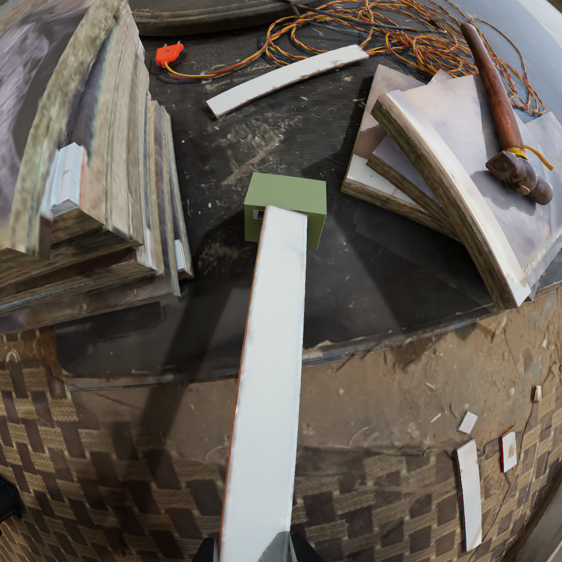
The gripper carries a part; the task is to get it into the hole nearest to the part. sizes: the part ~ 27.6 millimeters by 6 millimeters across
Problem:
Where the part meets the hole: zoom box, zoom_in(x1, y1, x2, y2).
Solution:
zoom_in(220, 190, 390, 360)
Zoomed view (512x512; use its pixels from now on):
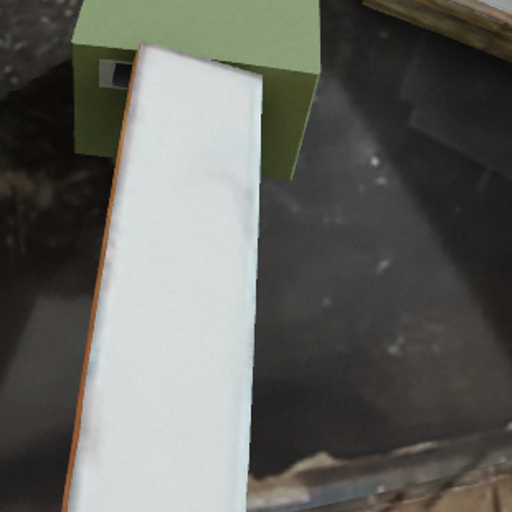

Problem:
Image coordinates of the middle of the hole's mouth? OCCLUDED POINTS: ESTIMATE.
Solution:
(175, 81)

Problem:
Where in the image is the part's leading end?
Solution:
(198, 66)

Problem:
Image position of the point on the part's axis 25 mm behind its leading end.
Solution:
(189, 150)

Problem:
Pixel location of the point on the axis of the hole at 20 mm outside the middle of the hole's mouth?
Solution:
(164, 146)

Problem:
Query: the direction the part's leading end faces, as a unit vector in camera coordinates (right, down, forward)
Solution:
[0.08, -0.82, 0.56]

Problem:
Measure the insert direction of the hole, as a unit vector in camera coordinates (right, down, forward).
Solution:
[0.10, -0.82, 0.57]

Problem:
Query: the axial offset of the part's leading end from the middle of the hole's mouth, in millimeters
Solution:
0.6

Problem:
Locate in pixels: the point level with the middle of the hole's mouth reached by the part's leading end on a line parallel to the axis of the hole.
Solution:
(198, 64)

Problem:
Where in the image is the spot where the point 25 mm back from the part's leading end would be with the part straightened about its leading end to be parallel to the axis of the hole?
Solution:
(187, 149)

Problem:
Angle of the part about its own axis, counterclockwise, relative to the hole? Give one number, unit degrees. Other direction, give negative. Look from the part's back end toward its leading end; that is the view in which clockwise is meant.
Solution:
-13

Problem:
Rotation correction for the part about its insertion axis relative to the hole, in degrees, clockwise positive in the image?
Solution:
-13

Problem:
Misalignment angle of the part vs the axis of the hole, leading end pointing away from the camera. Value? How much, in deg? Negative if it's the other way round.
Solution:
0

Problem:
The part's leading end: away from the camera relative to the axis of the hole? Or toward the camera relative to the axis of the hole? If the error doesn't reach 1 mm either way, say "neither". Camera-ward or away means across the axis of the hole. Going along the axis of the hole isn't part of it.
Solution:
toward

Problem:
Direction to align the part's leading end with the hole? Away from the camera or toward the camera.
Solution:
away

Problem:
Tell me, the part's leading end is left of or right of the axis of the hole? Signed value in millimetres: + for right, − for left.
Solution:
+4.6

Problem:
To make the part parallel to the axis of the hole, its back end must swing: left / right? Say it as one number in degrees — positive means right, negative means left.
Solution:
-1

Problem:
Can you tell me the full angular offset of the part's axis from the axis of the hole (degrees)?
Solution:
1
